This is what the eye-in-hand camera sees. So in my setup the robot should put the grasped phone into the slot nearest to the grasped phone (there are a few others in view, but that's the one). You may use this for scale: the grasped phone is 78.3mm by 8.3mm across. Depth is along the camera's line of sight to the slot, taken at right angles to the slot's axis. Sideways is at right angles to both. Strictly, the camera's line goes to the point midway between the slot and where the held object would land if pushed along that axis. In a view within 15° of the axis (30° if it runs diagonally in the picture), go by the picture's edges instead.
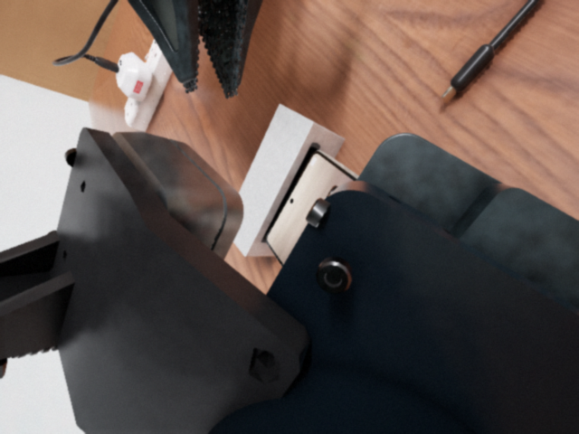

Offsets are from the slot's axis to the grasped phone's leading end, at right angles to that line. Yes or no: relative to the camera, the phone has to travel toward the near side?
No
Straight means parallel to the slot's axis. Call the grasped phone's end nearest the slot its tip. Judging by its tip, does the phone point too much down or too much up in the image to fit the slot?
up
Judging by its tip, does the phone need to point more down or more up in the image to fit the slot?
down
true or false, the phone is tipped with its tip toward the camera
false
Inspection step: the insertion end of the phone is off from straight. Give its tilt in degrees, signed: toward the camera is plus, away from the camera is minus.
-7°
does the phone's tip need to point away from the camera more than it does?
no
